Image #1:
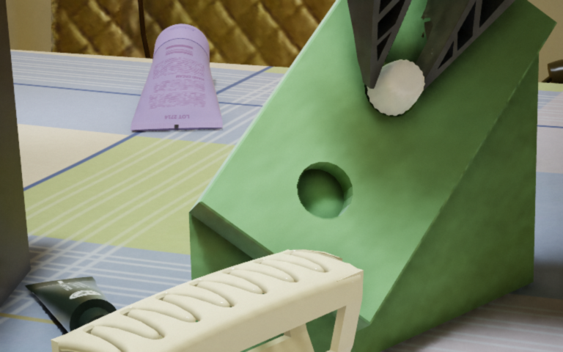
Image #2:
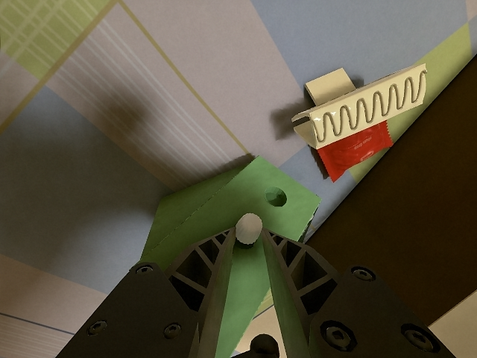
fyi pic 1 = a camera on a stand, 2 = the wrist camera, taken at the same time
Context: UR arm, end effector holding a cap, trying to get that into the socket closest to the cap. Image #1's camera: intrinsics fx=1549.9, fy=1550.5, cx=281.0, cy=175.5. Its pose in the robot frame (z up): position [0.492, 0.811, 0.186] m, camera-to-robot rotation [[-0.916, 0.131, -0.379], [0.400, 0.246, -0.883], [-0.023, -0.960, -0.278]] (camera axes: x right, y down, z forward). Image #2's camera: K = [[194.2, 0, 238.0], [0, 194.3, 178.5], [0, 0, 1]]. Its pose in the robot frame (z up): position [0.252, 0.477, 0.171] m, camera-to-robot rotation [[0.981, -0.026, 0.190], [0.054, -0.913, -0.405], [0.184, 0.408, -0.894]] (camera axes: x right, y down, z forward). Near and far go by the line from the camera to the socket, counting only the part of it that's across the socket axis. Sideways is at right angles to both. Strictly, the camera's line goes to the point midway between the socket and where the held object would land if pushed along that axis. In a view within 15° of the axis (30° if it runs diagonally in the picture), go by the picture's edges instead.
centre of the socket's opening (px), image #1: (391, 89)
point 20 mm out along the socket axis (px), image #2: (252, 221)
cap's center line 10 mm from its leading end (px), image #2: (250, 224)

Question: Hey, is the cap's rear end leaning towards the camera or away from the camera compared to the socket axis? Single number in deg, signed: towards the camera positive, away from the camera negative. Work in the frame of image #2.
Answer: -1
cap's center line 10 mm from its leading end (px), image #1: (402, 82)

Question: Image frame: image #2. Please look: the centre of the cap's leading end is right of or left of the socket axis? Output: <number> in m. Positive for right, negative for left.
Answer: 0.0003

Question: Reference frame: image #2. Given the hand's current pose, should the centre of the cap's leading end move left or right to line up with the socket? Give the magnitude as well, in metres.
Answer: left, 0.0003 m
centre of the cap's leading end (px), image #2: (246, 231)
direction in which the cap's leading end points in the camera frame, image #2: [-0.20, 0.61, 0.77]
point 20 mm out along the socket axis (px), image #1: (414, 69)
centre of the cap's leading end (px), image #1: (390, 91)
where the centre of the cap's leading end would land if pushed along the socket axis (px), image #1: (388, 93)
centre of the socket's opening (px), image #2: (244, 235)
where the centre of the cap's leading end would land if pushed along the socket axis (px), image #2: (245, 233)

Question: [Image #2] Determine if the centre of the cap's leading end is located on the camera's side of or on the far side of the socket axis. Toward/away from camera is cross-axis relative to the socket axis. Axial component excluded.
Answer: far side

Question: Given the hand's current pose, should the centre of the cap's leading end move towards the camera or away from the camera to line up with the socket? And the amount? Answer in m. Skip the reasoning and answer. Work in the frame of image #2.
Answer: towards, 0.0017 m
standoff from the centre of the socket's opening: 0.0021 m
